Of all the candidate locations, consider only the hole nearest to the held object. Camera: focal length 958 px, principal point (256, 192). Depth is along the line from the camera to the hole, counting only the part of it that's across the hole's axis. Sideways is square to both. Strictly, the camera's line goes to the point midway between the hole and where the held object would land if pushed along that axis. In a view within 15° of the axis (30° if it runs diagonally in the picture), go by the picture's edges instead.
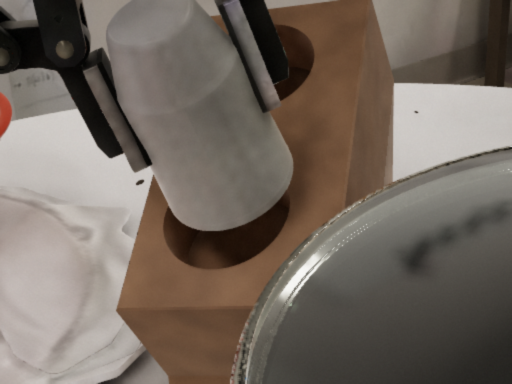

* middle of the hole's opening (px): (225, 212)
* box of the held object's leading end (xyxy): [169, 133, 293, 231]
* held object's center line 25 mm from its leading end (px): (204, 128)
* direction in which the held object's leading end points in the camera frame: [0.32, 0.66, 0.68]
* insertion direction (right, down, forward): [0.29, 0.60, 0.75]
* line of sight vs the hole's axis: 41°

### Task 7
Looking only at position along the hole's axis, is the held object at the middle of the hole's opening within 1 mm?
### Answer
no
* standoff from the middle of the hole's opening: 15.6 mm
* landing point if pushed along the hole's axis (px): (244, 207)

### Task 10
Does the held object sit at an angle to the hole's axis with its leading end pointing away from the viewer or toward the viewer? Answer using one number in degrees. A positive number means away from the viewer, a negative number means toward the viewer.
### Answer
-5

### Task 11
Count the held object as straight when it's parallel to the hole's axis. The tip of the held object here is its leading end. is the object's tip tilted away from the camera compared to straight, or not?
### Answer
no

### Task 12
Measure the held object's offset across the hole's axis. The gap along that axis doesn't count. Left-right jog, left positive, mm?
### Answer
6.7 mm
